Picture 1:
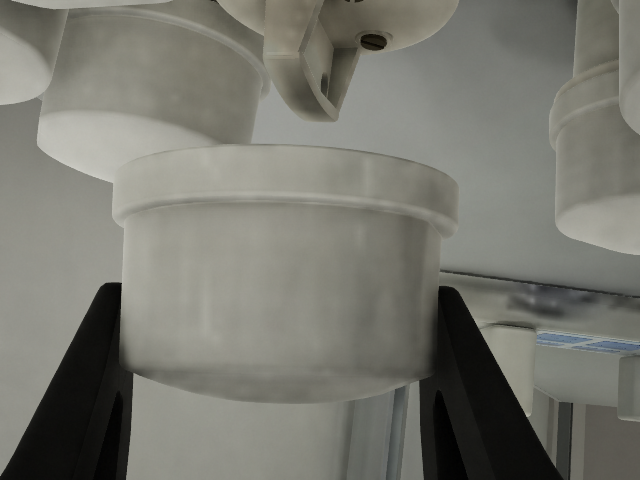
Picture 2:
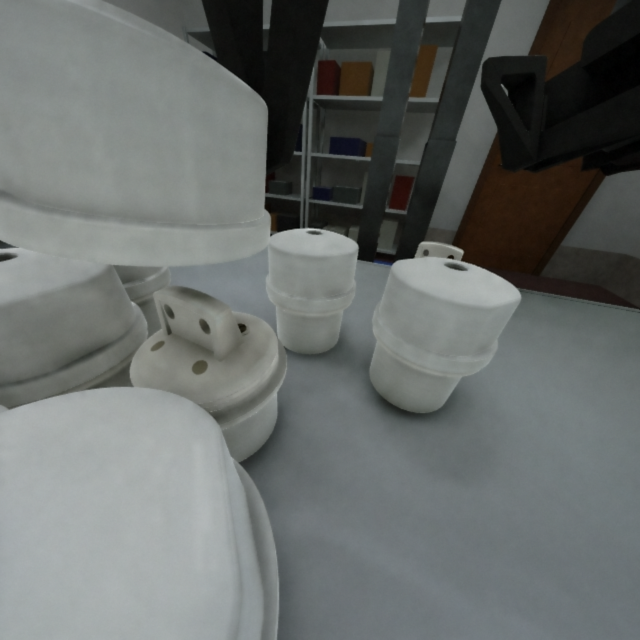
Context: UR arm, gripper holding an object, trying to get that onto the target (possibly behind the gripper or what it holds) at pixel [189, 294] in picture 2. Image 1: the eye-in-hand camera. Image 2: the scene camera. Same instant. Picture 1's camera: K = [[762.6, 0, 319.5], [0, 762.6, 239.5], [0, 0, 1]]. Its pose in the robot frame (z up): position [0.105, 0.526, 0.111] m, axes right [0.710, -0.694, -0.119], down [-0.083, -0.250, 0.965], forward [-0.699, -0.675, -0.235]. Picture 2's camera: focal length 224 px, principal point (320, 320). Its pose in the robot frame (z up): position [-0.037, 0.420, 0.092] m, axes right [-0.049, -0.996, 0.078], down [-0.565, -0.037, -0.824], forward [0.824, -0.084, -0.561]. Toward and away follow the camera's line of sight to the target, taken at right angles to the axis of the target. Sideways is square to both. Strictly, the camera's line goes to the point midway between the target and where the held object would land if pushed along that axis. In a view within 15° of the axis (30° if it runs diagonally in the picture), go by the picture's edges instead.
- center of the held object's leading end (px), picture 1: (288, 189)
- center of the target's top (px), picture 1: (302, 103)
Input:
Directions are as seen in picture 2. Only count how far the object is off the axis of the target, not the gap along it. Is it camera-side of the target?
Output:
No.
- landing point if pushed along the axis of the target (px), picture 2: (180, 286)
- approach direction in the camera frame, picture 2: [-0.08, 0.82, 0.56]
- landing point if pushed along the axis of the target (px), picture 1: (301, 88)
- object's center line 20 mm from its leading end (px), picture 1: (283, 323)
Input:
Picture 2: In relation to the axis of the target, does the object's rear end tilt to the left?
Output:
no
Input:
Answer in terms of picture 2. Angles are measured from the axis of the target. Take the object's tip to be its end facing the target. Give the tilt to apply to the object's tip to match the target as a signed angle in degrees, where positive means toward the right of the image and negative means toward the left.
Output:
+6°
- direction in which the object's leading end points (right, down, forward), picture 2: [-0.20, 0.82, 0.54]
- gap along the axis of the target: 16 mm
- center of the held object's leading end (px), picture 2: (162, 224)
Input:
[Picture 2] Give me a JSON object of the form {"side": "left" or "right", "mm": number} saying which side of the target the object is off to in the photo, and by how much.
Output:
{"side": "left", "mm": 2}
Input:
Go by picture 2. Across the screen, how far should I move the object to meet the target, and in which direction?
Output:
2 mm to the right
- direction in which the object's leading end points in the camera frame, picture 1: [0.03, -0.99, 0.15]
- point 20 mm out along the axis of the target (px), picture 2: (166, 212)
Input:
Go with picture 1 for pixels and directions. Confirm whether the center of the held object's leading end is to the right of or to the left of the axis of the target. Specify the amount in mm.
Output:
0 mm
